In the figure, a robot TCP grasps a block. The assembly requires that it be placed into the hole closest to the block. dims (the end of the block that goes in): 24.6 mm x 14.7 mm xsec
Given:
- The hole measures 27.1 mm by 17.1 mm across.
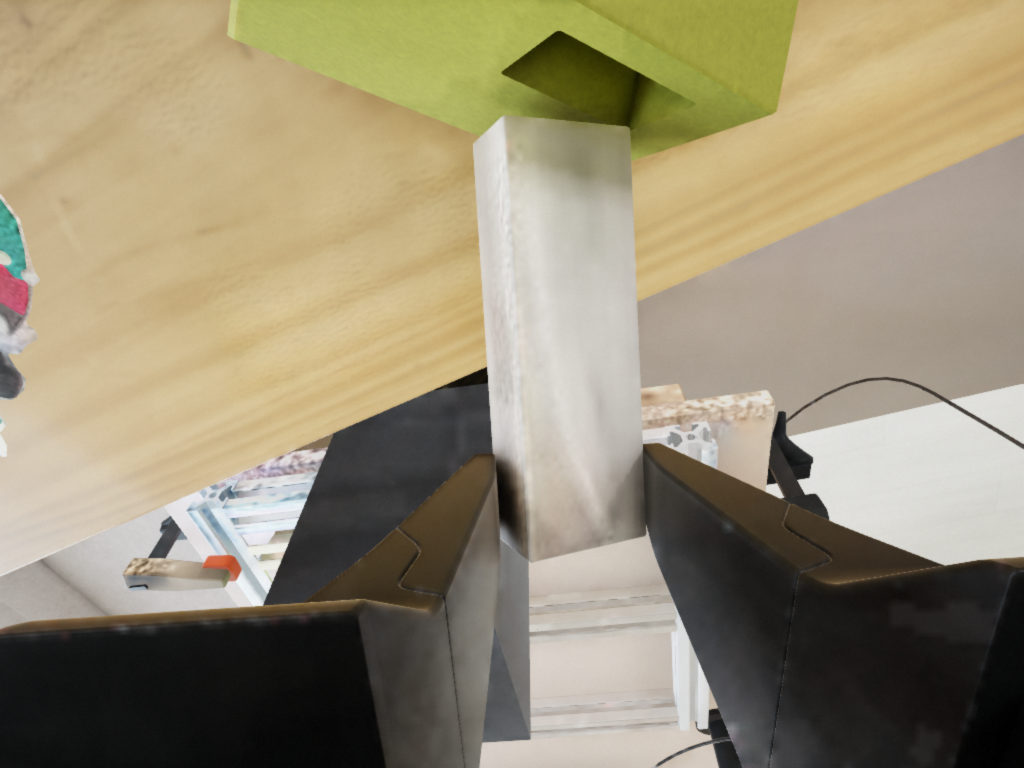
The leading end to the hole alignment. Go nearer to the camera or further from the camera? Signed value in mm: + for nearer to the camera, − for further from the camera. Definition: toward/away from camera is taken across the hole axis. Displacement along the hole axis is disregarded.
11
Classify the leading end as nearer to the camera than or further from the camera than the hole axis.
further
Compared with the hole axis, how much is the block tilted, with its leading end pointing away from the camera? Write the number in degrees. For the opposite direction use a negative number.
-4
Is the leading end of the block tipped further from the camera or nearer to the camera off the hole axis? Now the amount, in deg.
nearer, 4 deg
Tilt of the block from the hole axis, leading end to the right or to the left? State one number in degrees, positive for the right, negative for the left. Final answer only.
-14
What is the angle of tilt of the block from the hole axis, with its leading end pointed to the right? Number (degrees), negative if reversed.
-14
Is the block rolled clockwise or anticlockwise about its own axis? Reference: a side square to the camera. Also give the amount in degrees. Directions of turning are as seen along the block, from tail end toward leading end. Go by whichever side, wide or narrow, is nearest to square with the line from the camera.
clockwise, 28 deg
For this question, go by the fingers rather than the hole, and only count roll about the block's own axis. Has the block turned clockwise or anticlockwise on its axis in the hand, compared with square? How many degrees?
clockwise, 22 deg
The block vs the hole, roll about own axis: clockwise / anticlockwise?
anticlockwise
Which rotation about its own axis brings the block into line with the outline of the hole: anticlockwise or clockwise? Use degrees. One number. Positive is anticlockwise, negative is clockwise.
-6
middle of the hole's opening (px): (597, 88)
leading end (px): (550, 134)
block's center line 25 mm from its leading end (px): (557, 275)
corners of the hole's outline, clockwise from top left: (499, 73), (557, 28), (697, 104), (627, 132)
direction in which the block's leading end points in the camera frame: [-0.06, -0.99, -0.09]
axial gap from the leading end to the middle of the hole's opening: 4 mm
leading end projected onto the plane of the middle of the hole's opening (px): (554, 111)
